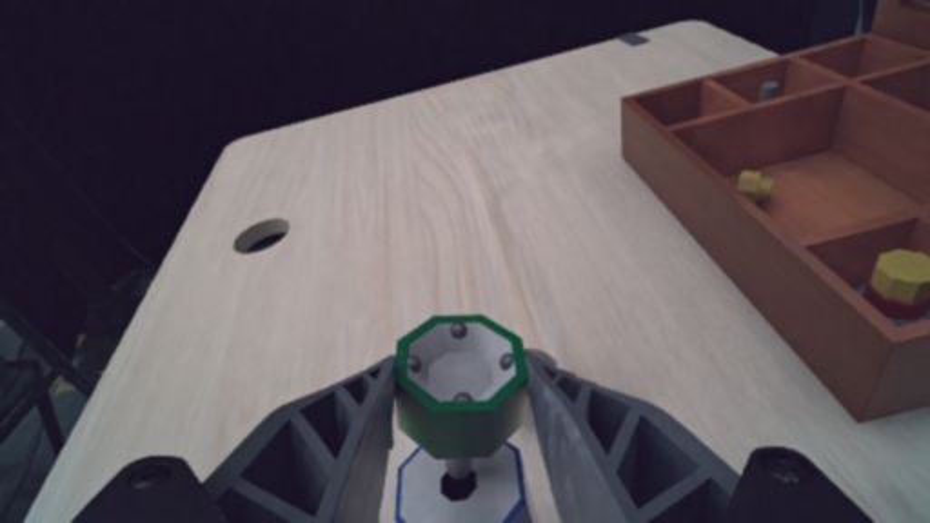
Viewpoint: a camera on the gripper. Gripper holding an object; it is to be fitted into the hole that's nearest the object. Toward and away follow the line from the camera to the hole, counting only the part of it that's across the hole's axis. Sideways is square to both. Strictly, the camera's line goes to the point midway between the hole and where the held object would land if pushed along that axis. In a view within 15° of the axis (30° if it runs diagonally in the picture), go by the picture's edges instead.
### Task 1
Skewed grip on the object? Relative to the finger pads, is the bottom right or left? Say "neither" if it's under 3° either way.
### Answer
neither
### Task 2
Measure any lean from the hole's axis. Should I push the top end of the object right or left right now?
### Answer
Left
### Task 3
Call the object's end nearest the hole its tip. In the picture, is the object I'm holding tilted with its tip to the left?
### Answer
Yes
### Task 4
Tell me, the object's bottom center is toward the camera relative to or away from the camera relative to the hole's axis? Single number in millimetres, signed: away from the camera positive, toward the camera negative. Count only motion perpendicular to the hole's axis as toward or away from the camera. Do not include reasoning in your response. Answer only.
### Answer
+2.6
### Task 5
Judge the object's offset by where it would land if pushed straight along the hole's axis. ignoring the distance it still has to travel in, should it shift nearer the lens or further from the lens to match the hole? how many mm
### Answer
nearer the lens, 2.6 mm
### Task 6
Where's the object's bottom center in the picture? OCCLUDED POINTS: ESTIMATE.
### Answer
(458, 470)
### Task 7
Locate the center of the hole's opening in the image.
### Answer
(458, 482)
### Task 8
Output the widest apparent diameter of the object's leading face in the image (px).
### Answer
23 px
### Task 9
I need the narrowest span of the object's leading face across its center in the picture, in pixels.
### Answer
21 px
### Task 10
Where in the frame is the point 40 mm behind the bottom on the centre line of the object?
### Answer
(460, 372)
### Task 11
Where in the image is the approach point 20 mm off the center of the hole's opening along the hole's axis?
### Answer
(441, 443)
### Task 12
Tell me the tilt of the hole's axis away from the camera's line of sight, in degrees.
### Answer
31°
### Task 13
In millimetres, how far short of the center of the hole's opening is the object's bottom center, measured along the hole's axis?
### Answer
1.3 mm
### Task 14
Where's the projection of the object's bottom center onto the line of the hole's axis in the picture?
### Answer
(457, 480)
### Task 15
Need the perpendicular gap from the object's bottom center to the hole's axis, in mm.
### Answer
2.9 mm
